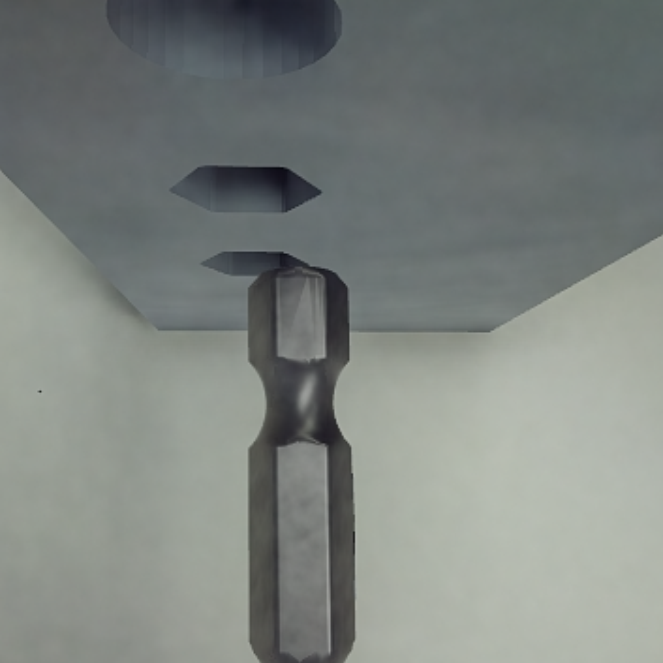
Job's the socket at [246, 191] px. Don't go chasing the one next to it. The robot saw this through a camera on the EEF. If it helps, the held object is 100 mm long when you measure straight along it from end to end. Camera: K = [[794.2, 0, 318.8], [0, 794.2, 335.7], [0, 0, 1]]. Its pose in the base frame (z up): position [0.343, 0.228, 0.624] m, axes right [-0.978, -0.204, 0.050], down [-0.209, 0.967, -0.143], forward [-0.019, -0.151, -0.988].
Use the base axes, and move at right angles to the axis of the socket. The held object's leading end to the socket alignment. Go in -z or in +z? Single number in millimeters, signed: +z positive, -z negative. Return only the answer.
-9.8

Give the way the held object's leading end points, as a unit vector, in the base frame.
[0.22, -0.98, 0.00]

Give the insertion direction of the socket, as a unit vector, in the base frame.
[0.21, -0.98, 0.00]

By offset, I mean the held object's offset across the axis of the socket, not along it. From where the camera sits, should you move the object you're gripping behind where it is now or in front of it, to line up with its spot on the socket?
Behind

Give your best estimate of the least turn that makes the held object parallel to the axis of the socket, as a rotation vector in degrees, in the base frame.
[0, 0, -1]

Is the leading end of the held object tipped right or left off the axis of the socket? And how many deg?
Left, 1°

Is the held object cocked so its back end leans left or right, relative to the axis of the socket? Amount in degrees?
Right, 1°
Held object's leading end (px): (298, 274)
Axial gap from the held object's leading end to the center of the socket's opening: 9.3 mm
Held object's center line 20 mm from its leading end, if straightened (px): (298, 564)
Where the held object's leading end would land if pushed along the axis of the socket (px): (298, 148)
